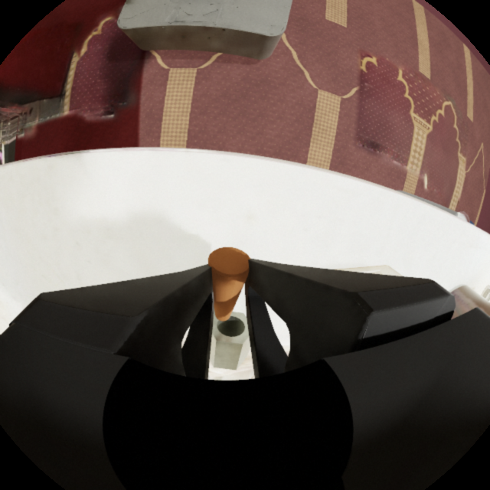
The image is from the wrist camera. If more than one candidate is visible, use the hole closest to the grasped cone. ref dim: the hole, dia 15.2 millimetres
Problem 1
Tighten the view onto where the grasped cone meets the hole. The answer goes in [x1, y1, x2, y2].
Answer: [120, 230, 290, 400]
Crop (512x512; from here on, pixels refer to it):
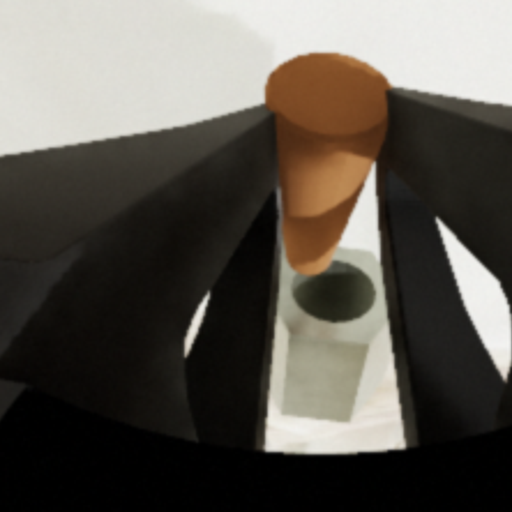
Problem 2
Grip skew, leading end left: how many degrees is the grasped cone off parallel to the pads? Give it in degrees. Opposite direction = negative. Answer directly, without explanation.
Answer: 5
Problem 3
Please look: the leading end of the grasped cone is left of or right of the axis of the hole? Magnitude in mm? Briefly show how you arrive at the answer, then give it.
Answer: Leading end at (308, 260), hole at (333, 289)
Gap along the axis ≈ 6.3 mm
Pushed straight in, it lands at (305, 284)
Its miss has a component of 28.9 px left
Scale that way ≈ 5.56 px/mm
Offset = 28.9 / 5.56 = 5.2 mm
So: 5.2 mm left
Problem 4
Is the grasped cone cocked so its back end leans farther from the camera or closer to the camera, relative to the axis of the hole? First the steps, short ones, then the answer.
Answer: Leading end at (308, 260)
30 mm back along its center line: (324, 143)
If it were straight, that would be at (326, 117)
The difference has a component of 22.7 px closer to the camera
At about 3.88 px/mm, that's 22.7 / 3.88 = 5.9 mm
Its back end leans asin(5.9 / 30) = 11° that way, so its leading end points farther from the camera
So: Closer
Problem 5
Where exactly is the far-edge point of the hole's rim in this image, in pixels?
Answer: (337, 260)
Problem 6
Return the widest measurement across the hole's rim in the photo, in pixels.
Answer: 85
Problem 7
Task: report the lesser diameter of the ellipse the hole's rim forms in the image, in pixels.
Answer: 61
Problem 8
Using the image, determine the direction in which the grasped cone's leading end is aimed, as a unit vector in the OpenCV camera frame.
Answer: [-0.15, 0.79, 0.60]
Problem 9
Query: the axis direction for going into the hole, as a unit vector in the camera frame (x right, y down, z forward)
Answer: [-0.15, 0.89, 0.43]
